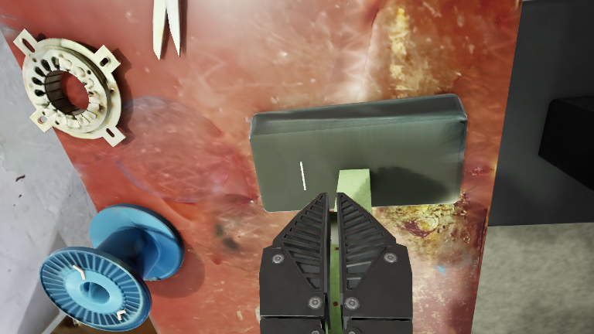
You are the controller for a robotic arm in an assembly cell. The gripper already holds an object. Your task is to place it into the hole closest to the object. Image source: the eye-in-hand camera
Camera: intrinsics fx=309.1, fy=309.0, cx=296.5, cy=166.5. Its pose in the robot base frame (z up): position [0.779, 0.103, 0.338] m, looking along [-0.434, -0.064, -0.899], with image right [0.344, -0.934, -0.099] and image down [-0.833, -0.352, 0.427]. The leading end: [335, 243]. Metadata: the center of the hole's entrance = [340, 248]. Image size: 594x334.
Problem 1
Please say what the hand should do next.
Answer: Tilt the object's back end 22° to the far side, pivoting on its leading end. Move the object 2.5 mm right and 0.8 mm to the near side. Then slide it straight in.
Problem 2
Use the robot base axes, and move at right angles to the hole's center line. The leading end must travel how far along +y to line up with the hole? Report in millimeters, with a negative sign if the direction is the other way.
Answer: -2.3
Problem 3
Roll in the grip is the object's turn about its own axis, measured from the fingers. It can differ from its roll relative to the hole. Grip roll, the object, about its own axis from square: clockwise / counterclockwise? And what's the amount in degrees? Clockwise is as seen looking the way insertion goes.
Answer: Unclear from this view: somewhere between 39° clockwise and 4° counterclockwise. I'd look again from closer, or from another side.
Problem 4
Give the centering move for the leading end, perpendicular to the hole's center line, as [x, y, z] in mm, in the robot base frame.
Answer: [1.2, -2.3, 0.7]
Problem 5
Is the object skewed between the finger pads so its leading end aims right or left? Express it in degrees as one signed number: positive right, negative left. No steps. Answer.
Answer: 0
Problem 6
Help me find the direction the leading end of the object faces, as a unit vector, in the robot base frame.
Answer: [-0.83, -0.41, -0.38]
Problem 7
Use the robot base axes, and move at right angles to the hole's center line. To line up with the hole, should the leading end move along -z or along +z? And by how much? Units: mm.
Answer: 0.7 mm +z
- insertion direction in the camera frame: [0.14, 0.90, 0.41]
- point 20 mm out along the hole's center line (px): [337, 223]
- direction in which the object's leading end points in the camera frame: [0.13, 0.68, 0.73]
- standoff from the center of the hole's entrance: 4.1 mm
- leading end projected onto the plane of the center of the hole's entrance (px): [336, 248]
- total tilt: 22°
